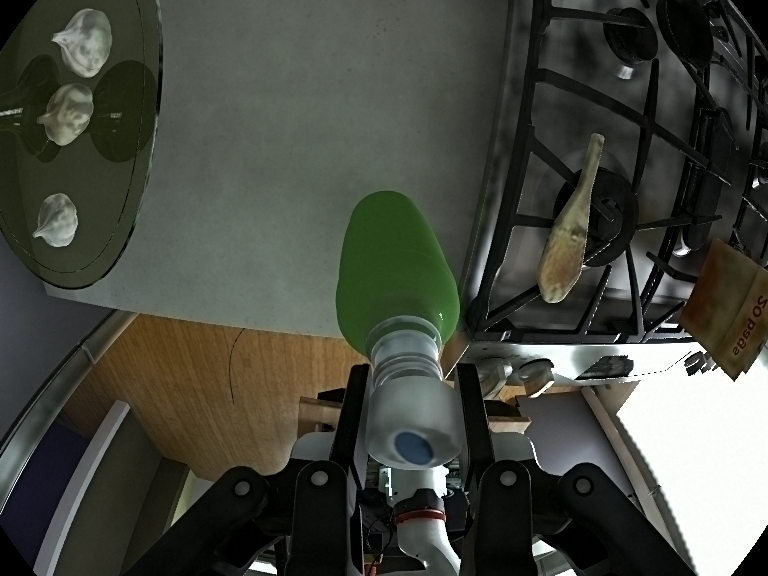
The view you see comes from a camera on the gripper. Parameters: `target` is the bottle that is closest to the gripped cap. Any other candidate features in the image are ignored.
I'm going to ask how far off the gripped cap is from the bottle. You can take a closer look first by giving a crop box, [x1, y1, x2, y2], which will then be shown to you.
[310, 300, 480, 470]
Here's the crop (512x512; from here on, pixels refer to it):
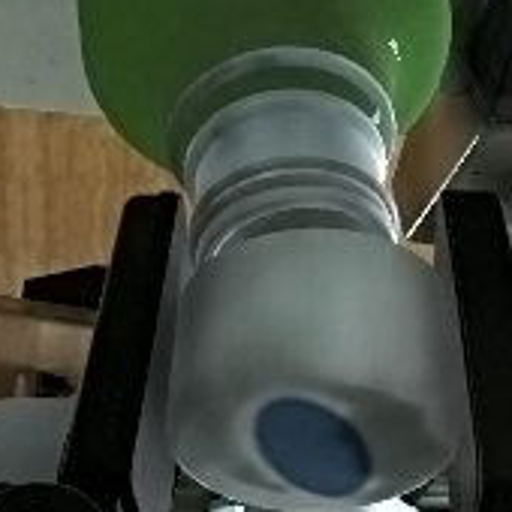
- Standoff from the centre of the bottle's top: 15 mm
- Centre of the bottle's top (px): [298, 270]
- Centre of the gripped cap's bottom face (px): [314, 320]

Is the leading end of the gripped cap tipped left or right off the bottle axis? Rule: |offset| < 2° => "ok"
Right

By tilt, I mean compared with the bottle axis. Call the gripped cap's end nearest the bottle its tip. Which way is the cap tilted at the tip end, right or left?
Right
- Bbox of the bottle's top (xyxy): [196, 198, 400, 332]

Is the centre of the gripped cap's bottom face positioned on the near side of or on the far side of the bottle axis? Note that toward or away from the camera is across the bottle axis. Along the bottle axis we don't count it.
Near side

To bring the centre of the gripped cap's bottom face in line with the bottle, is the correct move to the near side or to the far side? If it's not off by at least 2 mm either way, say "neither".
Far side
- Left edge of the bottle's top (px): [197, 282]
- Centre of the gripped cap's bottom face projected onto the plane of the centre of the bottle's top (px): [302, 226]
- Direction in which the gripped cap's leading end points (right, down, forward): [0.07, -0.50, 0.87]
